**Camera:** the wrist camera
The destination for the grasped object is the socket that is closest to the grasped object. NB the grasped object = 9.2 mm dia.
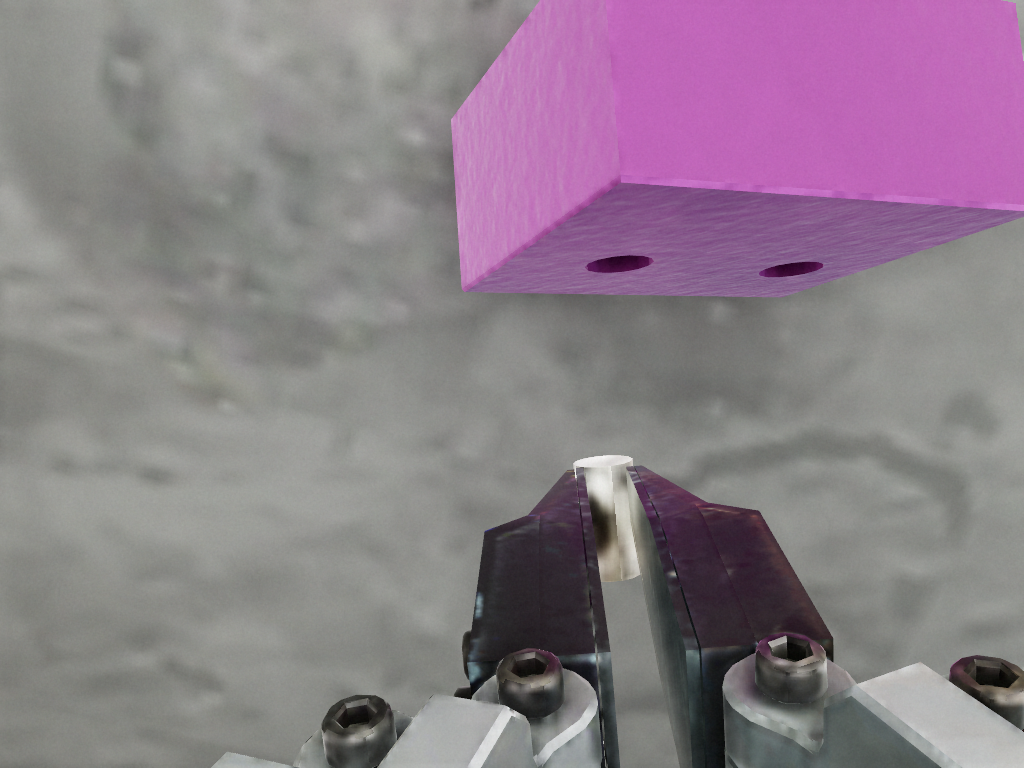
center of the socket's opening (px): [619, 264]
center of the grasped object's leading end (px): [602, 461]
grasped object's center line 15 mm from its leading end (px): [611, 555]
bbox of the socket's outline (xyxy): [585, 255, 653, 272]
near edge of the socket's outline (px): [619, 255]
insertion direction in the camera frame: [-0.07, -0.99, 0.11]
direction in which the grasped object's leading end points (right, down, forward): [-0.10, -0.99, -0.09]
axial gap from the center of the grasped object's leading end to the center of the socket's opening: 29.1 mm
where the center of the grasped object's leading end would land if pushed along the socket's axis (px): [588, 276]
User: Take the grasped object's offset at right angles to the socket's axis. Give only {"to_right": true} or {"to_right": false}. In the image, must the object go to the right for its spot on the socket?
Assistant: {"to_right": true}
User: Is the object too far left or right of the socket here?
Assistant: left
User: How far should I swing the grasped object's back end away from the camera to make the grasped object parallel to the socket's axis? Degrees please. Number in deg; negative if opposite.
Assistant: -11.5
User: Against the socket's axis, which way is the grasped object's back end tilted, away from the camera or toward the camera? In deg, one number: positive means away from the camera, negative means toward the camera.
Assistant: 11.5
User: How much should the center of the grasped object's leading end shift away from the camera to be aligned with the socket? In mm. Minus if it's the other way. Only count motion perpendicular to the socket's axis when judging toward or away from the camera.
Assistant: -6.4
